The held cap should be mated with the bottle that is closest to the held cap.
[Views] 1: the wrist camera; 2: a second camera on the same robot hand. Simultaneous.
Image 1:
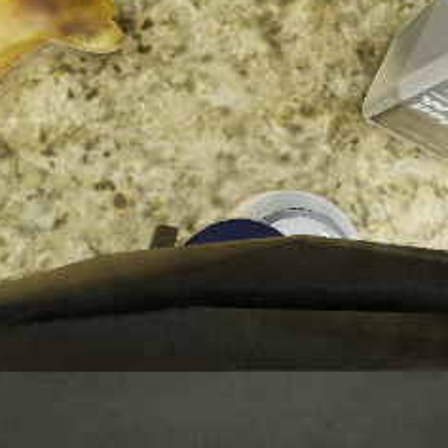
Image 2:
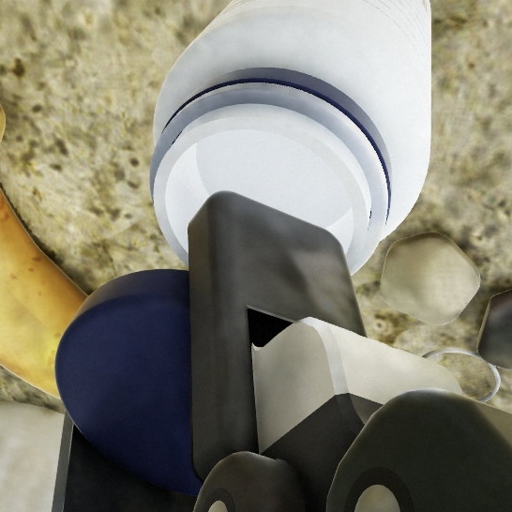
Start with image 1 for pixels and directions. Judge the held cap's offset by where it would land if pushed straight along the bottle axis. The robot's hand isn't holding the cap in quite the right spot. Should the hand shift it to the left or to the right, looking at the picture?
It should shift it to the right.
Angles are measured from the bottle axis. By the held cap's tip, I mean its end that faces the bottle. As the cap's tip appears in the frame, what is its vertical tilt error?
Tip tilted up
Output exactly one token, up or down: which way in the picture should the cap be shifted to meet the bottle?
up
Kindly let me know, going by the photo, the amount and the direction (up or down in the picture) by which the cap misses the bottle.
Down, 2 mm
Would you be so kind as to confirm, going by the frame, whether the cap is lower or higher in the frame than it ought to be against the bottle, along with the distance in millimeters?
Lower, 2 mm
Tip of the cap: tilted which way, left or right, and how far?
2° to the left
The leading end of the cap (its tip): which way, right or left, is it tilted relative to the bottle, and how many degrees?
Left, 2°
